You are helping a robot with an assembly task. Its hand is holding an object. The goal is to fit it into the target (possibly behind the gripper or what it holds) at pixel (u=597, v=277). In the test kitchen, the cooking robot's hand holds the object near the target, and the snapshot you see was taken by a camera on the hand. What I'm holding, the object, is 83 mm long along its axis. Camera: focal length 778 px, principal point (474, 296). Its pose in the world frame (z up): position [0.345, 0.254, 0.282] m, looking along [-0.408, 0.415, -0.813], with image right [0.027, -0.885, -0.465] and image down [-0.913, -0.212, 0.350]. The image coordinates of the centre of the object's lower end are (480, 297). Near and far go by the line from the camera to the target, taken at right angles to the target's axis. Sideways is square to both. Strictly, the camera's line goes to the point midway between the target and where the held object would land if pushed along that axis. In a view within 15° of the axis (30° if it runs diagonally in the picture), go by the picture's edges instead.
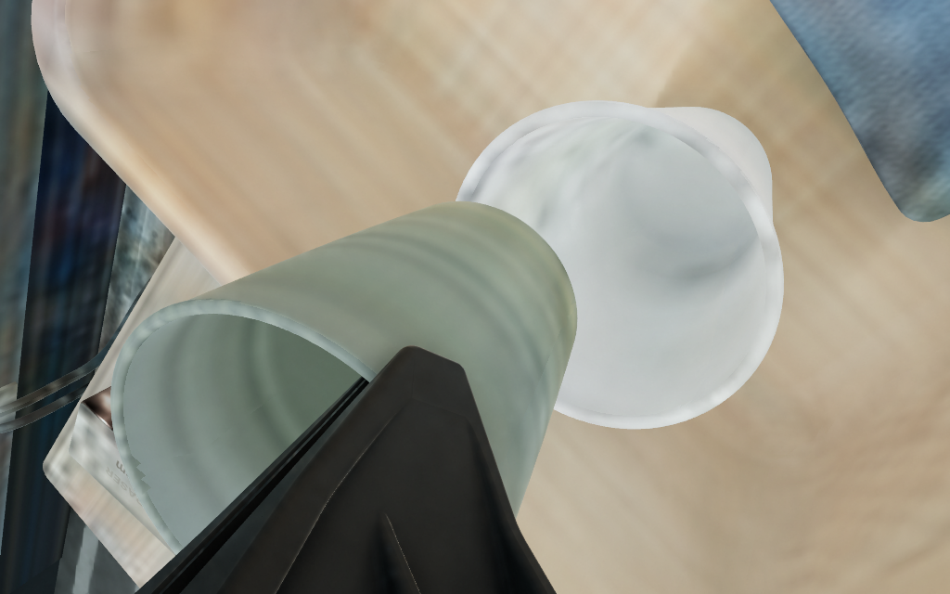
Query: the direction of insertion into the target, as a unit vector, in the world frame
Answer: [0.00, 0.00, -1.00]
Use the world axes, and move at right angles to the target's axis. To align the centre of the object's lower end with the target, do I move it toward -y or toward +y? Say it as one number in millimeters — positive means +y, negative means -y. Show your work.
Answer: Move toward the bottom of the picture ≈ 15.5 mm, along [-0.66, -0.75, 0.00]
Move further from the camera ≈ -21.6 mm, along [-0.75, 0.66, 0.00]
y: 15.5 × -0.75 + -21.6 × 0.66 = -25.9 mm
So: -25.9
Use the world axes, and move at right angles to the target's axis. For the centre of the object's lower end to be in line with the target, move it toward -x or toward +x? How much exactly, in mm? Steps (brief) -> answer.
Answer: Move toward the bottom of the picture ≈ 15.5 mm, along [-0.66, -0.75, 0.00]
Move further from the camera ≈ -21.6 mm, along [-0.75, 0.66, 0.00]
x: 15.5 × -0.66 + -21.6 × -0.75 = 6.0 mm
So: +x, 6.0 mm
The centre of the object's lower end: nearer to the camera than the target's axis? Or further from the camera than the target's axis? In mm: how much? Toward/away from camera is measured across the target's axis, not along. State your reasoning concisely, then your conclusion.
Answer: Leading end at (480, 297), target at (597, 277)
Gap along the axis ≈ 14.4 mm
Pushed straight in, it lands at (504, 278)
Its miss has a component of 71.3 px further from the camera
Scale that way ≈ 3.29 px/mm
Offset = 71.3 / 3.29 = 21.7 mm
So: Further, 21.7 mm
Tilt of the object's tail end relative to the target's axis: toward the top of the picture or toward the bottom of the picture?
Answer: Down
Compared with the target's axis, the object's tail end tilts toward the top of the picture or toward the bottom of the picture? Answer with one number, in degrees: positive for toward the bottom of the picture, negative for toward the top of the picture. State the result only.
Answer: 5
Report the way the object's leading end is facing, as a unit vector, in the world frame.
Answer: [0.07, 0.05, -1.00]
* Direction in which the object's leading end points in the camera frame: [0.42, -0.43, 0.80]
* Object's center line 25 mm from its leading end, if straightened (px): (430, 335)
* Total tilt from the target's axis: 5°
